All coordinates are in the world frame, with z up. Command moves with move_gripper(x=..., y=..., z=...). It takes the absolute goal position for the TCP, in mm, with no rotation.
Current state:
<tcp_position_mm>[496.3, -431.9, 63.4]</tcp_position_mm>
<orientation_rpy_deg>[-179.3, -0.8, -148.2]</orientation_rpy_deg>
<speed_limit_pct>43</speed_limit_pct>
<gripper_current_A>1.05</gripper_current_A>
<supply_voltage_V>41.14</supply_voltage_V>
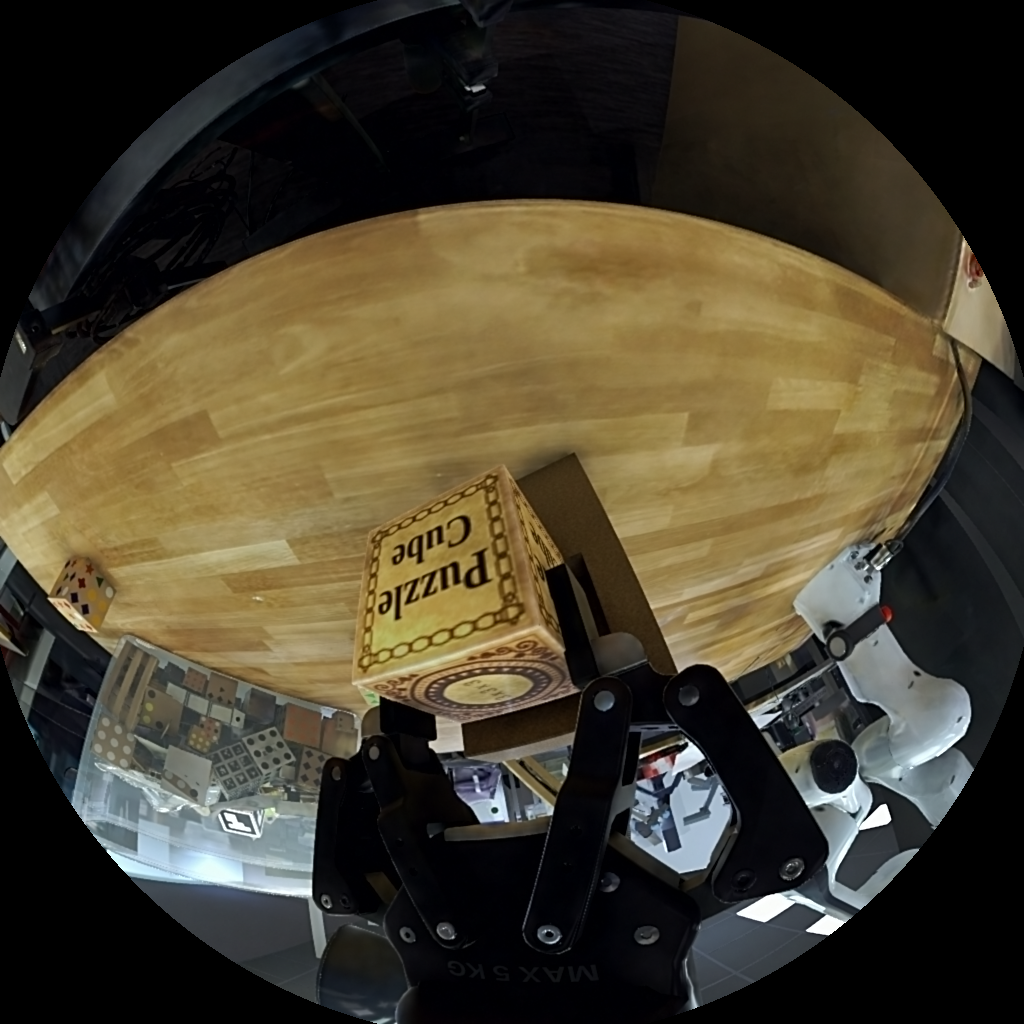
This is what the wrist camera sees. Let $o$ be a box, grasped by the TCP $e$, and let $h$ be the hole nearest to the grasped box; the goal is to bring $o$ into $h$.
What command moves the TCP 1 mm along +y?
move_gripper(x=496.3, y=-430.9, z=63.4)
